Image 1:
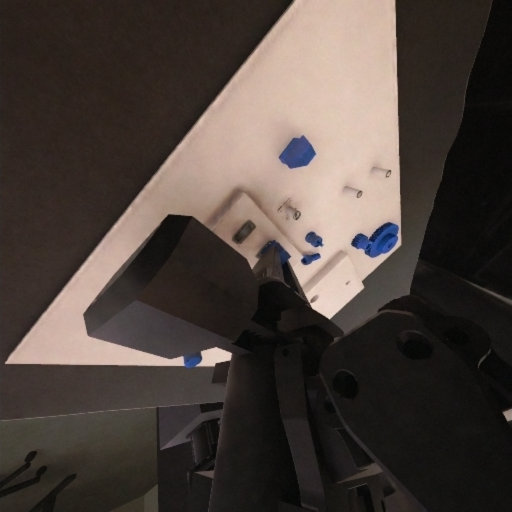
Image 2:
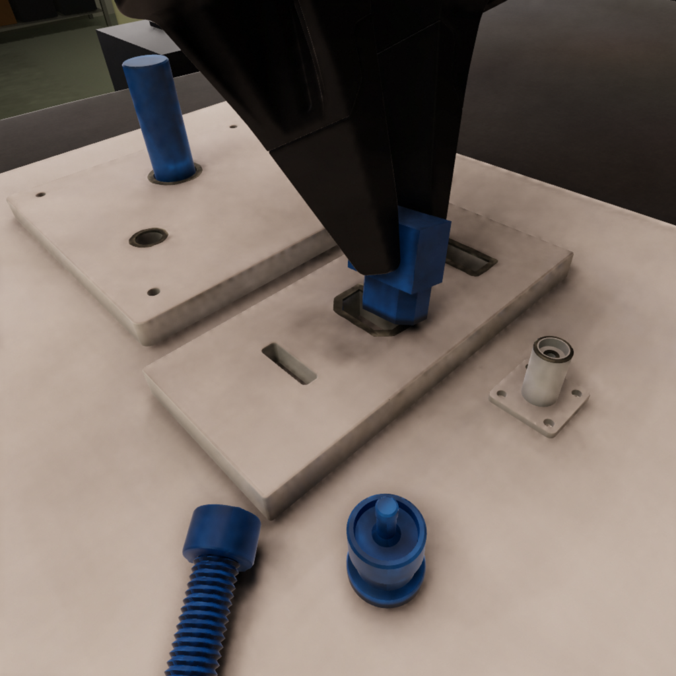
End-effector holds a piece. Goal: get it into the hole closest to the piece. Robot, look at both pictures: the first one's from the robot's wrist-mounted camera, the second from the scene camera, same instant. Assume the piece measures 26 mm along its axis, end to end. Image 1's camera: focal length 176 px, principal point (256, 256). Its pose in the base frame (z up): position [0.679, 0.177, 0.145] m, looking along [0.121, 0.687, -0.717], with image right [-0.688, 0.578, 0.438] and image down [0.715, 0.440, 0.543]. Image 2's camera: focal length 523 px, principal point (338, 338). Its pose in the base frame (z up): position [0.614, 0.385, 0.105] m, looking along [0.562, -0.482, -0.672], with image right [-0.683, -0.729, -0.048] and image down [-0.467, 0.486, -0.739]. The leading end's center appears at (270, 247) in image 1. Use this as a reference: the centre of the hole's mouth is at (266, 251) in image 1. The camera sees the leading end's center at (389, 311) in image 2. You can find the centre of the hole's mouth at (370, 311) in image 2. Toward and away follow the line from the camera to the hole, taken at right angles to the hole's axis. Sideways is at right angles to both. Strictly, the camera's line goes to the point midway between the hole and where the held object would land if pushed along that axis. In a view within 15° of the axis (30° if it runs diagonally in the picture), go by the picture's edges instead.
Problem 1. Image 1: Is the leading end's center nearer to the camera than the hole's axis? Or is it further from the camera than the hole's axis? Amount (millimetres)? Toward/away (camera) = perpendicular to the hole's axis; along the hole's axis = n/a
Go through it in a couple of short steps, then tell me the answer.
Image 1: leading end at (270, 247), hole at (266, 251)
Image 2: leading end at (389, 311), hole at (370, 311)
Let g be the gap along the axis, d the offset away from image 1's camera, and s the offset to the right in image 1
s ≈ 5.6 mm
In image 1 it looks 0.4 mm out along the axis: 0.71 g + 0.7 d - 0.02 s = 0.4
In image 2 it looks -0.2 mm out along the axis: 0.77 g - 0.42 d - 0.47 s = -0.2
Solving: g = 2.3 mm, d = -1.6 mm
=> 1.6 mm nearer

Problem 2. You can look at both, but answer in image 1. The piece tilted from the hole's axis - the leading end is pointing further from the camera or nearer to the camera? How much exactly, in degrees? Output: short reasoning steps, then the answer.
Leading end at (270, 247)
10 mm back along its center line: (273, 252)
If it were straight, that would be at (275, 253)
The difference has a component of 1.5 px nearer to the camera
At about 0.69 px/mm, that's 1.5 / 0.69 = 2.2 mm
Its rear end leans asin(2.2 / 10) = 13° that way, so its leading end points further from the camera
=> 13° further

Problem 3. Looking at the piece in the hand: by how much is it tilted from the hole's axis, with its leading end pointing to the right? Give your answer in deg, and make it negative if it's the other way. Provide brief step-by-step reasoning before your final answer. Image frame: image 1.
Leading end at (270, 247)
10 mm back along its center line: (273, 252)
If it were straight, that would be at (275, 253)
The difference has a component of 1.1 px to the left
At about 1.03 px/mm, that's 1.1 / 1.03 = 1.1 mm
Its rear end leans asin(1.1 / 10) = 6° that way, so its leading end points to the right
=> 6

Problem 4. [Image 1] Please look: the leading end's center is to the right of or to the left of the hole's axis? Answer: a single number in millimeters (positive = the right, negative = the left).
5.6
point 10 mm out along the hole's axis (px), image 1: (271, 256)
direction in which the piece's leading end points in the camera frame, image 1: [-0.23, -0.49, 0.84]
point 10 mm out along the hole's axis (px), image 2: (370, 280)
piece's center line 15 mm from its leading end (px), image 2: (395, 256)
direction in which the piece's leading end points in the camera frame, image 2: [-0.05, 0.87, 0.49]
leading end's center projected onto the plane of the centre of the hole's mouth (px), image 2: (389, 318)
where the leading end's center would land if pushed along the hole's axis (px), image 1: (269, 246)
